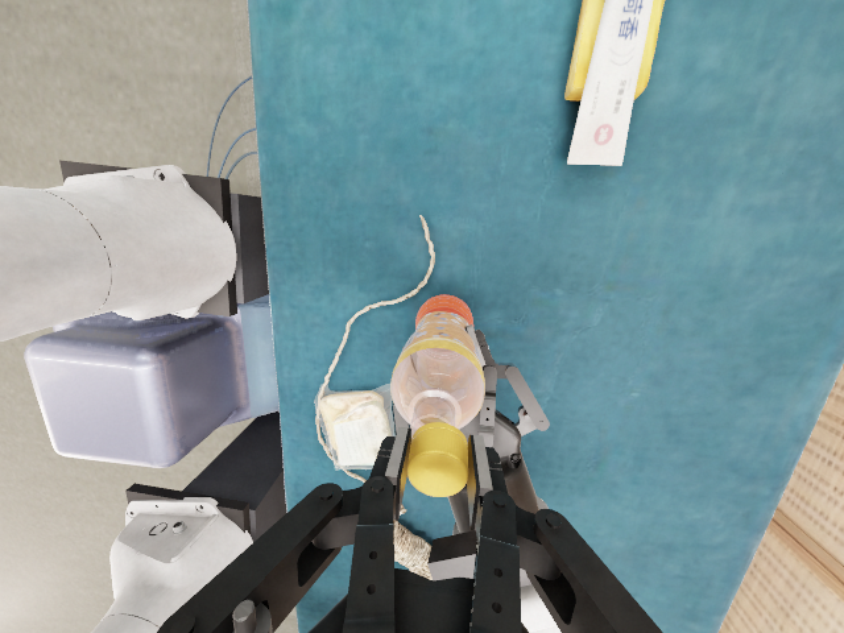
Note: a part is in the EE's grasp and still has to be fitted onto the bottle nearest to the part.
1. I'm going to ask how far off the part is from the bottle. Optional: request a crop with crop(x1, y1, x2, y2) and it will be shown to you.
crop(360, 370, 500, 510)
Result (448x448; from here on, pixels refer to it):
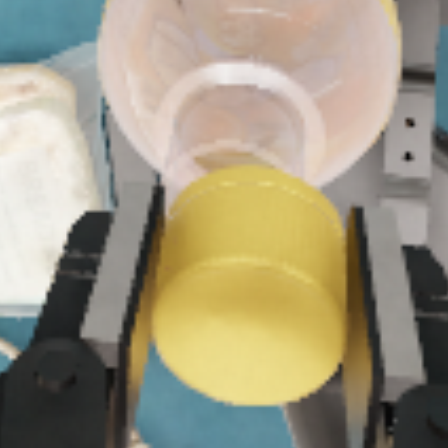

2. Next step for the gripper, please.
Tilt the part's rear end 5° to the near side, pivoting on its leading end. Move the part 0.0042 m left and 0.0040 m to the near side. Then push it straight on.

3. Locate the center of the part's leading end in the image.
[253, 239]

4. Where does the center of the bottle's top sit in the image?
[231, 206]

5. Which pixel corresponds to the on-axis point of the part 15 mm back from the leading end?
[249, 311]

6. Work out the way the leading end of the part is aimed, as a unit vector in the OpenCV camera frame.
[0.10, -0.36, 0.93]

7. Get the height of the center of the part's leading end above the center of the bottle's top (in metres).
0.0029

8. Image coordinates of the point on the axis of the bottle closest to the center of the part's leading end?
[230, 216]

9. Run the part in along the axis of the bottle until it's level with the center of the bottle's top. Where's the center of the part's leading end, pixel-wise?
[254, 228]
